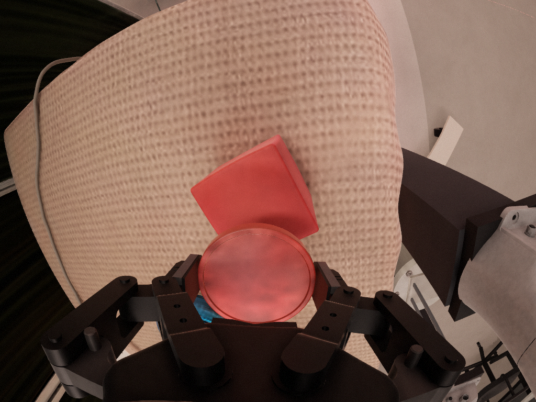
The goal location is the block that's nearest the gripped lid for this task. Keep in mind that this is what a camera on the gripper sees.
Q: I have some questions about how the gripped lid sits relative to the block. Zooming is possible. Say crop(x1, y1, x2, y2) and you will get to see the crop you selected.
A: crop(110, 80, 370, 340)
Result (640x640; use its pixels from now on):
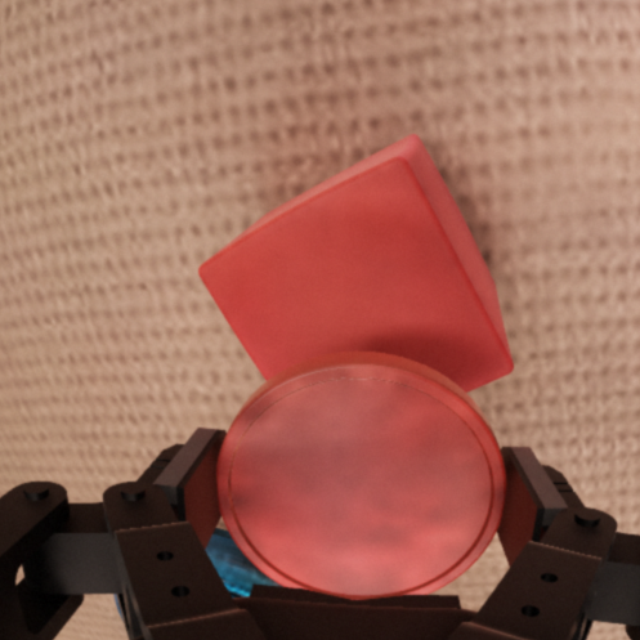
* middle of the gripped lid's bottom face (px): (361, 483)
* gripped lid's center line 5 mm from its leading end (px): (360, 493)
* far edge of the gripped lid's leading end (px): (330, 584)
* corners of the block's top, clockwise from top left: (190, 268), (399, 150), (517, 373), (316, 456)
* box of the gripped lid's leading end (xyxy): [222, 351, 501, 587]
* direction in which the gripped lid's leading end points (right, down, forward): [-0.01, -0.24, 0.97]
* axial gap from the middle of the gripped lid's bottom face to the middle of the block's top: 39.1 mm
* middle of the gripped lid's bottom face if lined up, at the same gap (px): (326, 388)
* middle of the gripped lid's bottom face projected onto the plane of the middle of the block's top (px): (378, 404)

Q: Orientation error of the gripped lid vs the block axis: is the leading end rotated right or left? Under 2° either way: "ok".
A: left

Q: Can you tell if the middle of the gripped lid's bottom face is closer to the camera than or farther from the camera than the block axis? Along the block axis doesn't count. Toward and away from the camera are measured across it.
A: farther

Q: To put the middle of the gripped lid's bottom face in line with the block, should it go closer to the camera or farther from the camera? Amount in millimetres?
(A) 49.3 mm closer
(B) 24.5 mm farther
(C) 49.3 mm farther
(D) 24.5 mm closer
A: D

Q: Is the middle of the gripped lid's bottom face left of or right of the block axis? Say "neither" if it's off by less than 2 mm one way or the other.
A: right

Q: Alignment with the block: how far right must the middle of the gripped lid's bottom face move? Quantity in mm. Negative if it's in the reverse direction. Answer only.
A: -14.3

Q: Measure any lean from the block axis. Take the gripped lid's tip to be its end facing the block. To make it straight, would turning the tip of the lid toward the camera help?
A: Yes

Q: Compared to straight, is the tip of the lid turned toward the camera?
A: No
